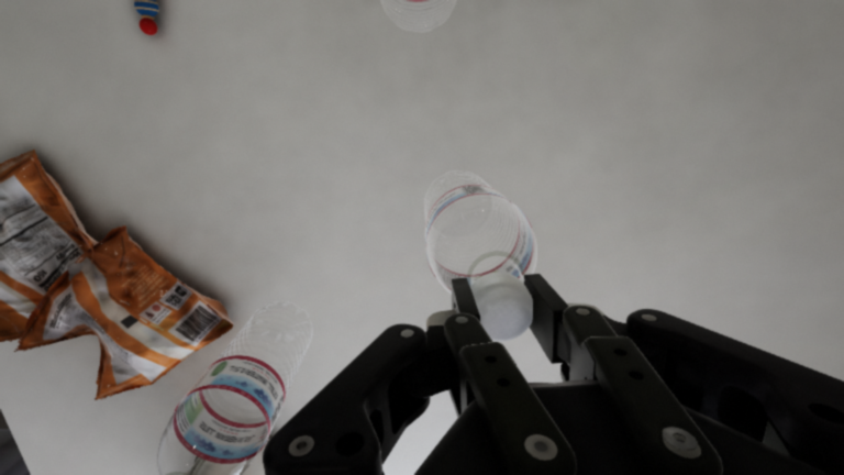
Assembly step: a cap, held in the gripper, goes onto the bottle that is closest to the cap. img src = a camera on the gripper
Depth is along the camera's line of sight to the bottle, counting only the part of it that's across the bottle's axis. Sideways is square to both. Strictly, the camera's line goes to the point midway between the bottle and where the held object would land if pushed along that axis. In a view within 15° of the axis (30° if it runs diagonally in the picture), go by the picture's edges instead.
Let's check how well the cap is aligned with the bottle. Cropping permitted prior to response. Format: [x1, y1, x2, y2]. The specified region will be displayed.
[440, 220, 560, 340]
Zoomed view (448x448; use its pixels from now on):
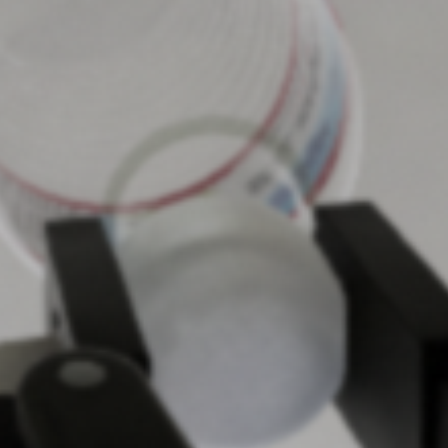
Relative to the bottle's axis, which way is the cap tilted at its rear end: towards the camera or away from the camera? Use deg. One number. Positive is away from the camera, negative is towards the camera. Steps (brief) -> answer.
Leading end at (212, 306)
10 mm back along its center line: (230, 344)
If it were straight, that would be at (231, 347)
The difference has a component of 3.3 px towards the camera
At about 7.9 px/mm, that's 3.3 / 7.9 = 0.4 mm
Its rear end leans asin(0.4 / 10) = 2° that way, so its leading end points away from the camera
Answer: -2
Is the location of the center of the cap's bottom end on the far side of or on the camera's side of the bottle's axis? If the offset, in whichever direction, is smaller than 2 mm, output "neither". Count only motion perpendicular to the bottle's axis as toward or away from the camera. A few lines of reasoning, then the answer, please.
Leading end at (212, 306), bottle at (226, 256)
Gap along the axis ≈ 2.2 mm
Pushed straight on, it lands at (208, 297)
Its miss has a component of 30.1 px away from the camera
Scale that way ≈ 7.5 px/mm
Offset = 30.1 / 7.5 = 4.0 mm
Answer: far side
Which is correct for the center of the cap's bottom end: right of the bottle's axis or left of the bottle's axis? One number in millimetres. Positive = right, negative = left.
-4.1
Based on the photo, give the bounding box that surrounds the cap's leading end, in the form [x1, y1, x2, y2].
[94, 193, 330, 413]
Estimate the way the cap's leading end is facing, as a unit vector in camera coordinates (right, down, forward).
[-0.01, -0.26, 0.97]
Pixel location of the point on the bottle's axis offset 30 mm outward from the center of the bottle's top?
(293, 387)
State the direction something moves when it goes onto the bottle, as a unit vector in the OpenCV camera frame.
[-0.02, -0.30, 0.95]
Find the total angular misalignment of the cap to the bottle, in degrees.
2°
